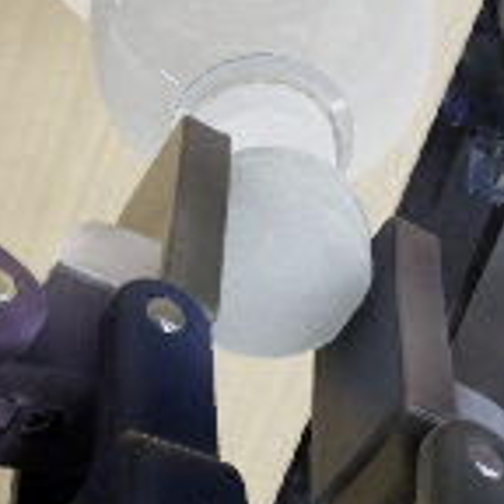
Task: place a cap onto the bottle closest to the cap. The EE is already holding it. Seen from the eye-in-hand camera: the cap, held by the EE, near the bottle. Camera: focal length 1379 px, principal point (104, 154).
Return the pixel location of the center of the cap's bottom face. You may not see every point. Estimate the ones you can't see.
(266, 235)
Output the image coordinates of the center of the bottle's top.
(262, 174)
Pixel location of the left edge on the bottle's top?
(189, 176)
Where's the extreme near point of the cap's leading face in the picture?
(264, 145)
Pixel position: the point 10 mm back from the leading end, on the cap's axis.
(269, 273)
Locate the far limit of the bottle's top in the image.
(264, 235)
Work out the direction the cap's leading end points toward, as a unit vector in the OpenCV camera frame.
[0.07, -0.46, 0.88]
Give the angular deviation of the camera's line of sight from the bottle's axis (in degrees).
31.5°
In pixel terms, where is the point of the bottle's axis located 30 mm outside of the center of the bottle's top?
(265, 292)
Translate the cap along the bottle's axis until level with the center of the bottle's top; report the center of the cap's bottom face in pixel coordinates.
(264, 162)
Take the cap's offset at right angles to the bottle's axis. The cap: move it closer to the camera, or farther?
Farther
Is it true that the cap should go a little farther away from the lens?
Yes
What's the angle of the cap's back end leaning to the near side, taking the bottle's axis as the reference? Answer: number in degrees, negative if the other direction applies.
3.0
